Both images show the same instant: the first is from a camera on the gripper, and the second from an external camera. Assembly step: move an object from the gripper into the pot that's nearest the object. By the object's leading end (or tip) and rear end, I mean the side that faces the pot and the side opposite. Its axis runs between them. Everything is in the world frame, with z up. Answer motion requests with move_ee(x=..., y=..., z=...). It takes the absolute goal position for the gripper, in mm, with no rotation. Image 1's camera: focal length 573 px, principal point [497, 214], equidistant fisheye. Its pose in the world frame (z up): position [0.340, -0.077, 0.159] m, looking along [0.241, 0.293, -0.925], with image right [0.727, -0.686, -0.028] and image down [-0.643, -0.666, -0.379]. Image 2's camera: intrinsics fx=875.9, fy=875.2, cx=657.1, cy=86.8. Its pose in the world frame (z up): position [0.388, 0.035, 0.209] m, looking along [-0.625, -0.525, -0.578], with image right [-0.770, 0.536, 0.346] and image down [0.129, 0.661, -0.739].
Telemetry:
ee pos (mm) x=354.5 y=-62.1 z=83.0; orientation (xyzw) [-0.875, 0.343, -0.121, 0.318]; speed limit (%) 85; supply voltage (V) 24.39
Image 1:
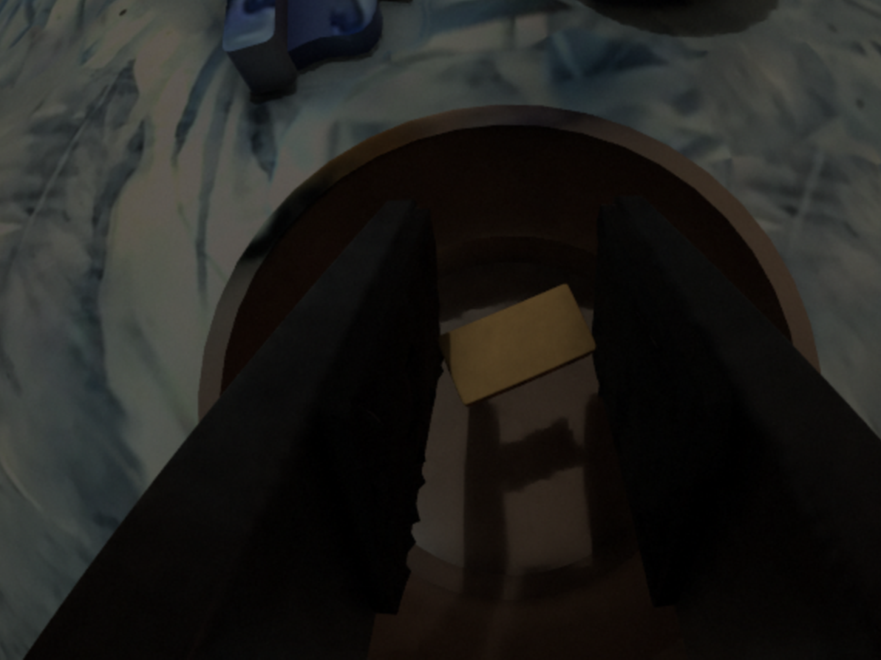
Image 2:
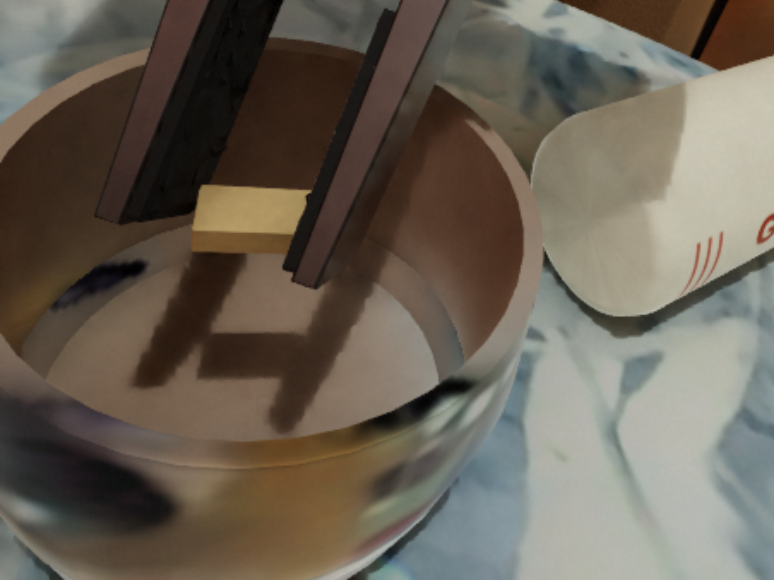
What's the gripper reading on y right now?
-62.1 mm
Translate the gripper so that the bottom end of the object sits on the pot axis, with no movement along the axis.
move_ee(x=348.7, y=-66.7, z=83.0)
